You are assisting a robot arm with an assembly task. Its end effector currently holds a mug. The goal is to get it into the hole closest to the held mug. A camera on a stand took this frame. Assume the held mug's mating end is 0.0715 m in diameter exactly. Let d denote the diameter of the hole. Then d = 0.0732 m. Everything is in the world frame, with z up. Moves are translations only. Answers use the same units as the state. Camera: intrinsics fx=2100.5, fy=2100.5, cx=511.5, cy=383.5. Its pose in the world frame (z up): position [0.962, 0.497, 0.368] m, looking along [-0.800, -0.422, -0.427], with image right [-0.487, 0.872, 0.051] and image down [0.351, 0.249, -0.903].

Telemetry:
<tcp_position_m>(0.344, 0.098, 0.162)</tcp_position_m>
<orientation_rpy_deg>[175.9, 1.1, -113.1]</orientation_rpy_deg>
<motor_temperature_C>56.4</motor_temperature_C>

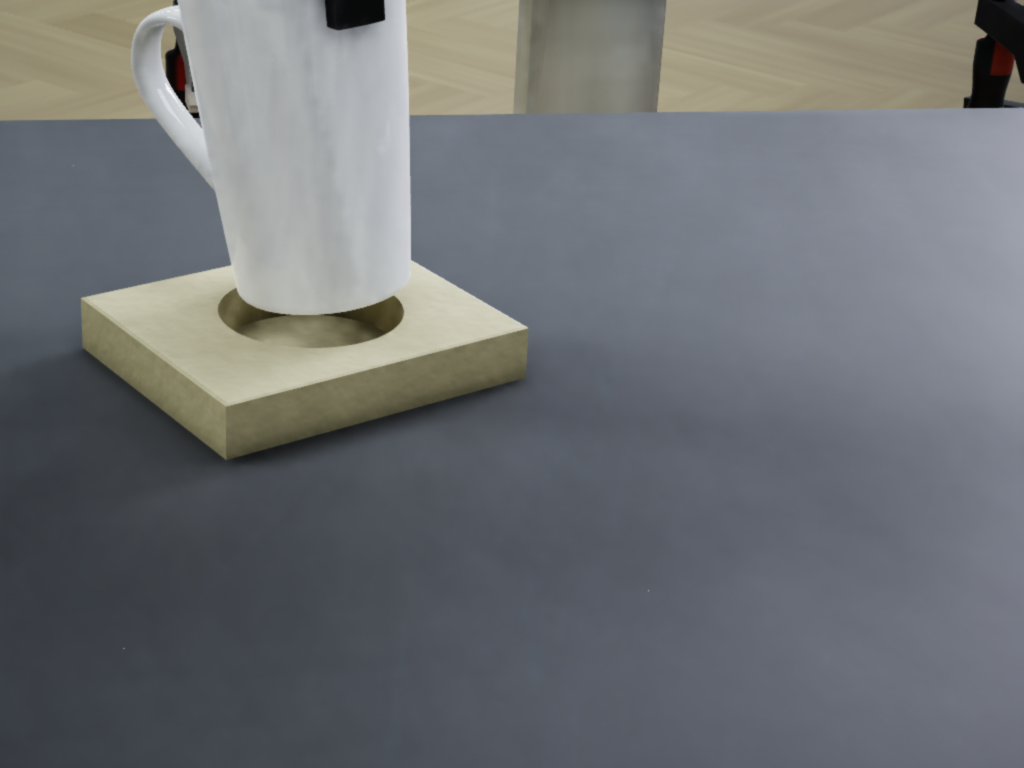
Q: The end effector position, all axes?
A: (0.344, 0.098, 0.162)
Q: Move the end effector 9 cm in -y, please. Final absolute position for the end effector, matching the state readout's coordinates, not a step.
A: (0.344, 0.008, 0.162)
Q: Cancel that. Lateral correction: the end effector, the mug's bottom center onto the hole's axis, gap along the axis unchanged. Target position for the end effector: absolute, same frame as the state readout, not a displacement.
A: (0.350, 0.096, 0.162)
